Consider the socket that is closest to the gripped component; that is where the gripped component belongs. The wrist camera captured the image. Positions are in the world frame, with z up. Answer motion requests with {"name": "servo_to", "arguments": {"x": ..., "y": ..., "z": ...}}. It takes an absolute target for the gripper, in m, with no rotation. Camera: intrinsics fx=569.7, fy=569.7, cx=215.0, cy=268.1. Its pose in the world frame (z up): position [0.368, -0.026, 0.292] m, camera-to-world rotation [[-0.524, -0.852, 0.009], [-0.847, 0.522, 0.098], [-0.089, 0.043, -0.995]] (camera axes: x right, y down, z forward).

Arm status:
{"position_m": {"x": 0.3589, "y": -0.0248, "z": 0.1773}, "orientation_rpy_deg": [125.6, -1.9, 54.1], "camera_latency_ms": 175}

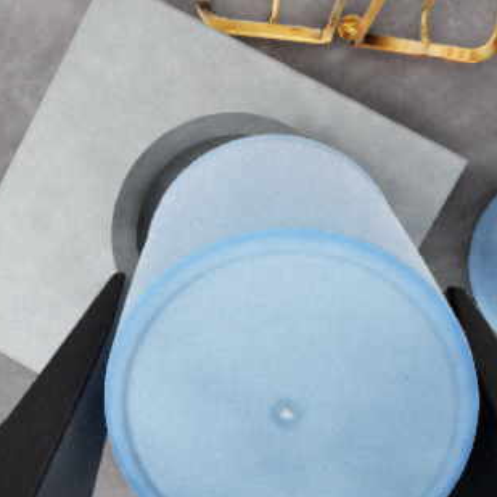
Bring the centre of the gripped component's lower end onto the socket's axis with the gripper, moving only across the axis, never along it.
{"name": "servo_to", "arguments": {"x": 0.3743, "y": -0.0179, "z": 0.1773}}
